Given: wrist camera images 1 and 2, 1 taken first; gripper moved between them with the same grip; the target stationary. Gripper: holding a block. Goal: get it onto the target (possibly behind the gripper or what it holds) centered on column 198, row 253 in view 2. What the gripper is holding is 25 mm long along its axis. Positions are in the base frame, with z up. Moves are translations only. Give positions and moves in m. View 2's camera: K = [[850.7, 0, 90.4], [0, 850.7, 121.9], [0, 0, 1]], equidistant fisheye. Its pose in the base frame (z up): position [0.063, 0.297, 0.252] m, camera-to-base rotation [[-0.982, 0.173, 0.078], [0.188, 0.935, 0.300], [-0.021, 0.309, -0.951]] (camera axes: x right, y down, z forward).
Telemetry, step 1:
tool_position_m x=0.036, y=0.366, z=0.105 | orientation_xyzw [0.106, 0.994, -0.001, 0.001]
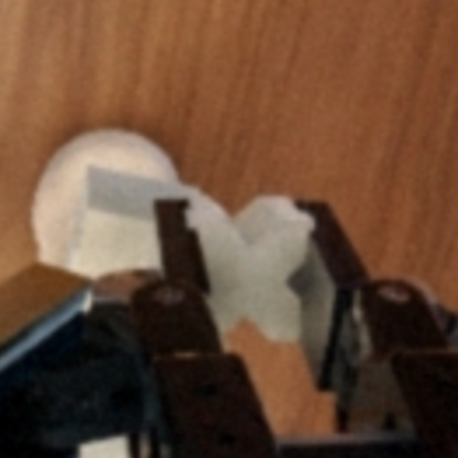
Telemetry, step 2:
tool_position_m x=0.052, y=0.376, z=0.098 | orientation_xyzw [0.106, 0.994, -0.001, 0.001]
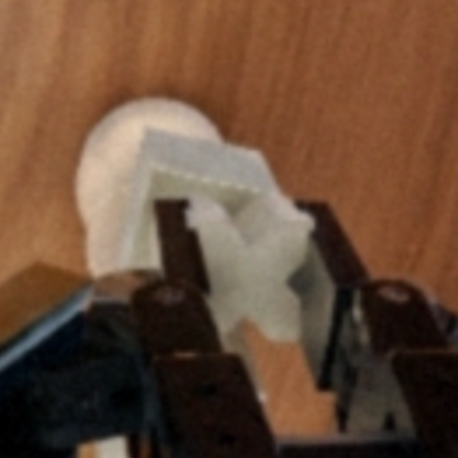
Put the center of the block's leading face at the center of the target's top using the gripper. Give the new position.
x=0.058, y=0.378, z=0.094
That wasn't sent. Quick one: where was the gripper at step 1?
x=0.036, y=0.366, z=0.105
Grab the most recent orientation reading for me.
[0.106, 0.994, -0.001, 0.001]
